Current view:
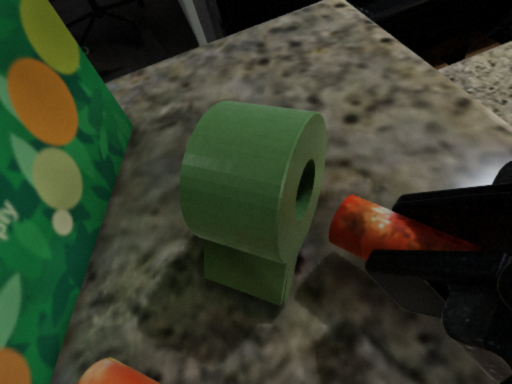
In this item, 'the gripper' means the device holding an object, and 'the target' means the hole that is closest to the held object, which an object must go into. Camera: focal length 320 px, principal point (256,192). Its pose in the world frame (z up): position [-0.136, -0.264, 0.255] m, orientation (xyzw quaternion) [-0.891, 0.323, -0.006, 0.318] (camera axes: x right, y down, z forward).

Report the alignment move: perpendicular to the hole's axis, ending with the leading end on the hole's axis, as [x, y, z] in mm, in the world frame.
[0.2, 0.1, 13.1]

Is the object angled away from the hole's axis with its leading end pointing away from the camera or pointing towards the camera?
away

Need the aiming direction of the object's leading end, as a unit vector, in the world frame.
[-0.26, 0.96, -0.10]

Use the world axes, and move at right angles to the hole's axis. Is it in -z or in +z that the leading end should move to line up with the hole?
+z

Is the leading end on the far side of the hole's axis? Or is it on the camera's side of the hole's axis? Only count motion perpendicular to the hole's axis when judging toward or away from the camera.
far side

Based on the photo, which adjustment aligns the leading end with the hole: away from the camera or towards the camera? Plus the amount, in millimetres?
towards, 11.0 mm

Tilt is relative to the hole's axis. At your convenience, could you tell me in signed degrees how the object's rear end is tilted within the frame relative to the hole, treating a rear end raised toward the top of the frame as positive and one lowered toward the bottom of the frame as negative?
-10.4°

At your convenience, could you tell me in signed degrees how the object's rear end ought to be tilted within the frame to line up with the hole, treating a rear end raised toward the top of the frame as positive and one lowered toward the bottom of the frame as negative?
+10.4°

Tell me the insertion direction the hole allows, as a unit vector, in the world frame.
[-0.51, 0.86, 0.00]
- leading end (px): (342,219)
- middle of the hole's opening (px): (305,189)
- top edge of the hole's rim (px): (312,159)
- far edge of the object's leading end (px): (350,221)
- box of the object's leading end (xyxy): [328, 194, 356, 243]
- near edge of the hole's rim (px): (298,186)
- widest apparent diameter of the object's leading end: 53 px
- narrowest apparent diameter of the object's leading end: 18 px
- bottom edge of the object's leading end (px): (332,243)
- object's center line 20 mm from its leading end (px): (399,245)
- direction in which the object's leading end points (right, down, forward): [-0.74, -0.36, 0.56]
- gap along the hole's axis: 12.7 mm
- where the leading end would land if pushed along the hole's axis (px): (308,210)
